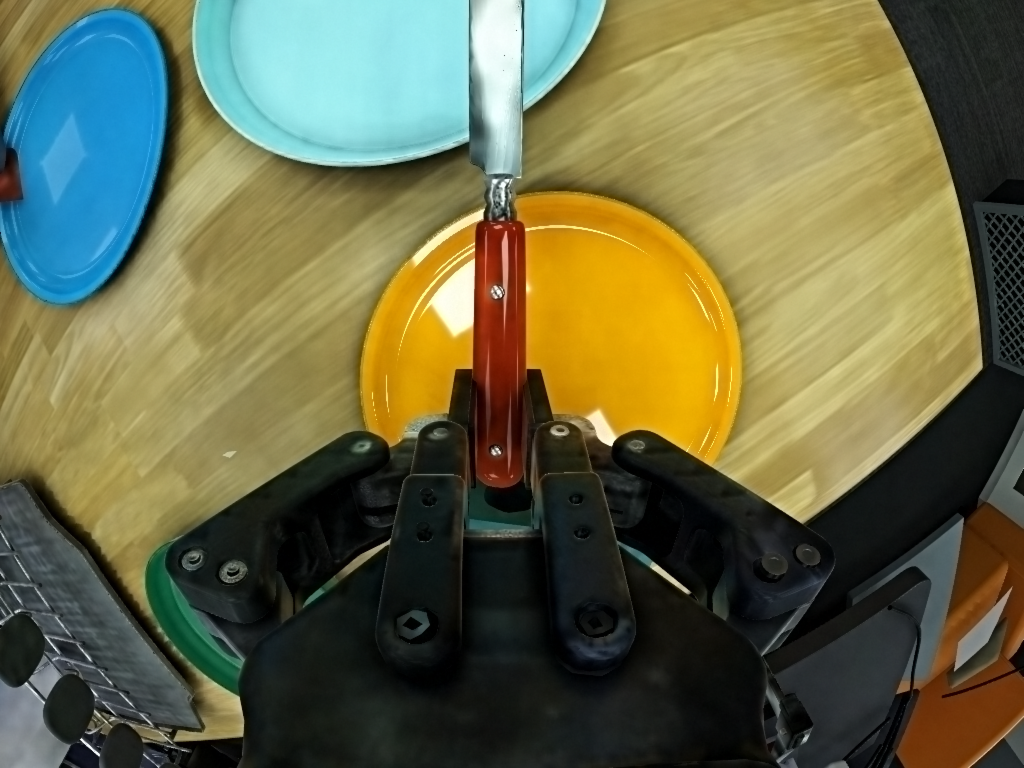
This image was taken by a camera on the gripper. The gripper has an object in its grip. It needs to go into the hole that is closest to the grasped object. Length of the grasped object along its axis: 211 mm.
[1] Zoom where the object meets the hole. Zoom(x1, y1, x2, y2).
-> zoom(390, 310, 640, 560)
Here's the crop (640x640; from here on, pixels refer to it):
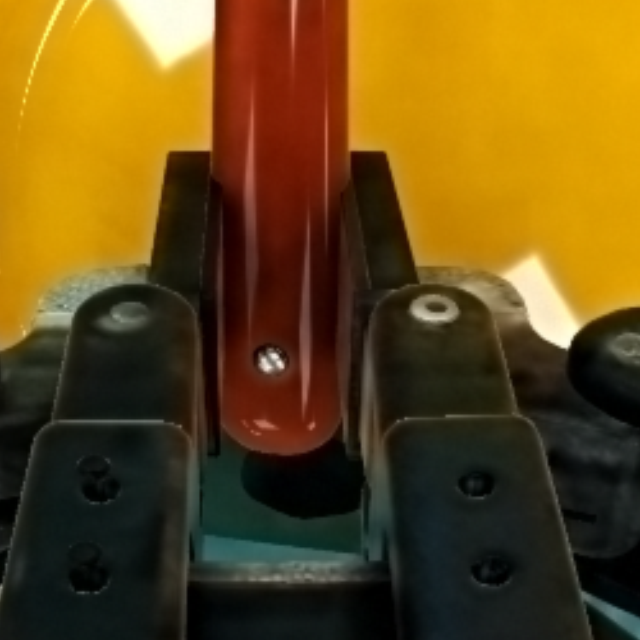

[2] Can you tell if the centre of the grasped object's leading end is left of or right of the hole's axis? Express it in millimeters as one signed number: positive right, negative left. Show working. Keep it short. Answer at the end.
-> Leading end at (280, 446), hole at (308, 474)
Gap along the axis ≈ 6.0 mm
Pushed straight in, it lands at (280, 474)
Its miss has a component of 28.3 px left
Scale that way ≈ 7.23 px/mm
Offset = 28.3 / 7.23 = 3.9 mm
Final answer: -3.9

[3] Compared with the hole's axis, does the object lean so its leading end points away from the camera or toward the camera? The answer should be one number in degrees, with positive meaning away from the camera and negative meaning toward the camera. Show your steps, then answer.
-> If it were straight, the object would be seen about 41° from end-on
It's seen about 57° from end-on
Its back end leans 57 - 41 = 16° away from the camera, so its leading end points toward the camera
Final answer: -16
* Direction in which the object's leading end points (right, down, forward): [-0.01, 0.94, 0.35]
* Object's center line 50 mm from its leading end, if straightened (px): (276, 136)
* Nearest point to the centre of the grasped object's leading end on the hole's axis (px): (309, 446)
